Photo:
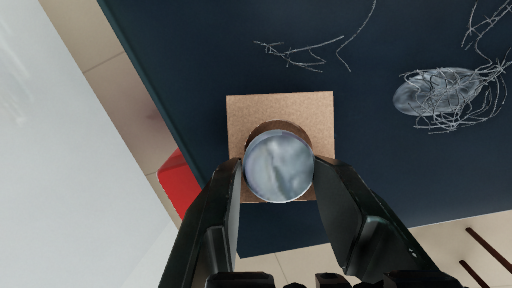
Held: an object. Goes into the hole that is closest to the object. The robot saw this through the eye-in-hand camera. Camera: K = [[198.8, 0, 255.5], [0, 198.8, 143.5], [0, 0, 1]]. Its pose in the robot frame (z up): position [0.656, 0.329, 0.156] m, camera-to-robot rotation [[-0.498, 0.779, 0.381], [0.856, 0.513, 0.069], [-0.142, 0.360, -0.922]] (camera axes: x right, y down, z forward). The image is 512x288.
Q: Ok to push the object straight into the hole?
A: No. Swing the object's rear end 7° toward the top of the picture, pivoting on its leading end. Move the object 1 mm right and 4 mm toward the top of the picture. Then push it straight in.
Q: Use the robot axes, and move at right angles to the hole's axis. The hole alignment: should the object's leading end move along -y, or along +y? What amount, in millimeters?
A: 1 mm -y
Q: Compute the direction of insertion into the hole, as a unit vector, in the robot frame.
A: [0.34, 0.04, -0.94]
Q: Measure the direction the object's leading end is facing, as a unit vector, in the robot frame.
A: [0.24, -0.01, -0.97]
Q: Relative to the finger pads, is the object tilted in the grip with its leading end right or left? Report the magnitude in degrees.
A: 0°
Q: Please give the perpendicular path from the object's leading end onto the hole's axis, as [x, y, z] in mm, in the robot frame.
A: [-3.9, -0.9, -1.5]
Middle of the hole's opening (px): (278, 154)
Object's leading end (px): (276, 162)
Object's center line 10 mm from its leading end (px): (278, 167)
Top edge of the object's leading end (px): (277, 129)
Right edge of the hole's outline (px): (313, 154)
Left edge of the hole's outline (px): (243, 154)
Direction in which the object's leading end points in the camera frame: [0.00, -0.17, 0.99]
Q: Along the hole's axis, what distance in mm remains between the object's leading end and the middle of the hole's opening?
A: Hard to tell from nearly end-on: about 0 to 12 mm. A look from the side would help.
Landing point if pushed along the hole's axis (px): (275, 161)
